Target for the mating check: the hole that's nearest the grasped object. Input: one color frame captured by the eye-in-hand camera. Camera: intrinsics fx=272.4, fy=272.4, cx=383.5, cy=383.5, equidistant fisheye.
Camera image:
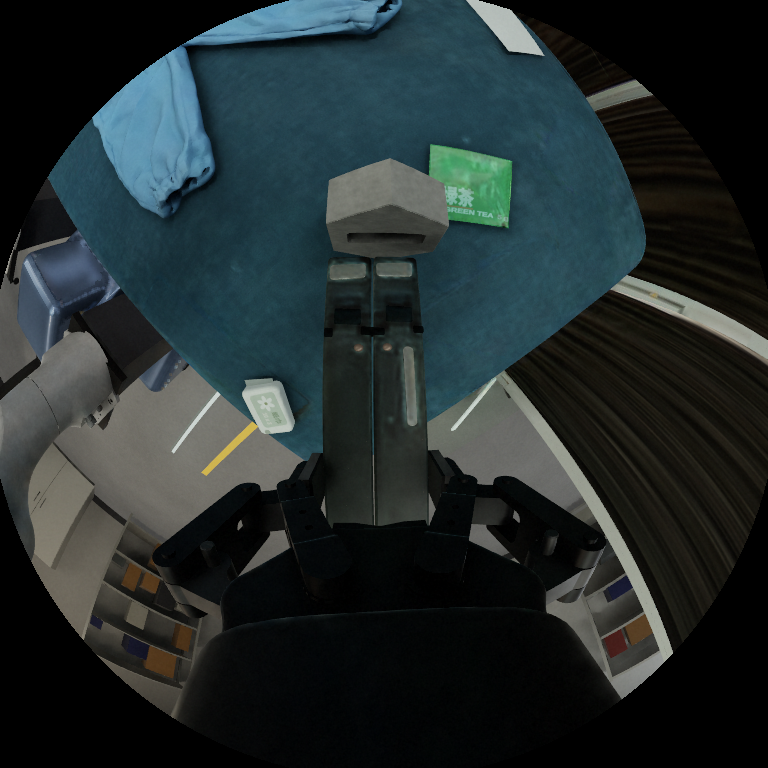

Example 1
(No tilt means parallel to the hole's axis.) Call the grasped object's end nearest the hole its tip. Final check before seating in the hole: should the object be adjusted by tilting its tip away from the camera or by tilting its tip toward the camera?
It should be adjusted by tilting its tip 14° toward the camera.
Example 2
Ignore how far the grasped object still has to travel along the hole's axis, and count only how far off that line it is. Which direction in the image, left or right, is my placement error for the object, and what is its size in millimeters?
Left, 10.0 mm
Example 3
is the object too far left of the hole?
yes
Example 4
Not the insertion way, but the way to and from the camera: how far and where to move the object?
17.7 mm farther from the camera
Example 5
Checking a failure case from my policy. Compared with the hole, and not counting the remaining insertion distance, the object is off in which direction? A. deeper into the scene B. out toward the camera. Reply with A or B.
B
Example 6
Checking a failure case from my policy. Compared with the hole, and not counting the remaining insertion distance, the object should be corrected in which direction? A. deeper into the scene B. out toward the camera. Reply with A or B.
A
